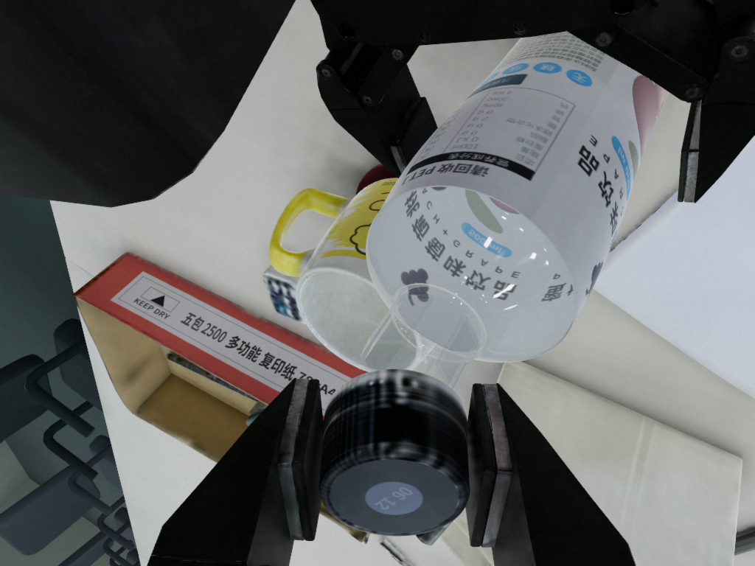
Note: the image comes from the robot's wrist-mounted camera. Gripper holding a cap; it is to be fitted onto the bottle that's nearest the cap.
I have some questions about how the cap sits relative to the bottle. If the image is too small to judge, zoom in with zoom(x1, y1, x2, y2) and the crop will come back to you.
zoom(260, 220, 580, 540)
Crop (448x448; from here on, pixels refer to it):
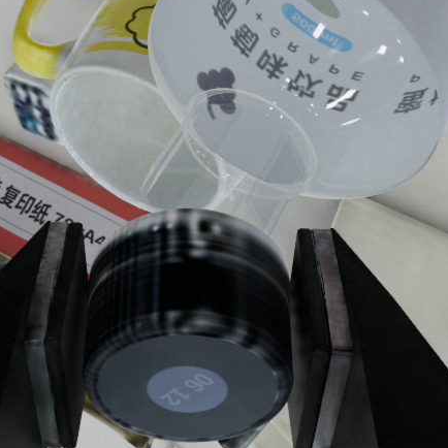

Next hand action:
Swing the cap's tail end 22° to the left and 17° away from the viewer, pivoting on its leading end. Shift the cap 3 mm to the left and 5 mm away from the viewer. Then guide it straight on.
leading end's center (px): [188, 276]
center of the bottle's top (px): [203, 217]
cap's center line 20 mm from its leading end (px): [186, 388]
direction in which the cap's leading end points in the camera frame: [0.04, -0.61, 0.80]

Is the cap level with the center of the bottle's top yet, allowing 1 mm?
no
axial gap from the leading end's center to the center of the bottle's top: 14 mm
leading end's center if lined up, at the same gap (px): [165, 280]
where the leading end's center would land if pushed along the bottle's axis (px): [226, 211]
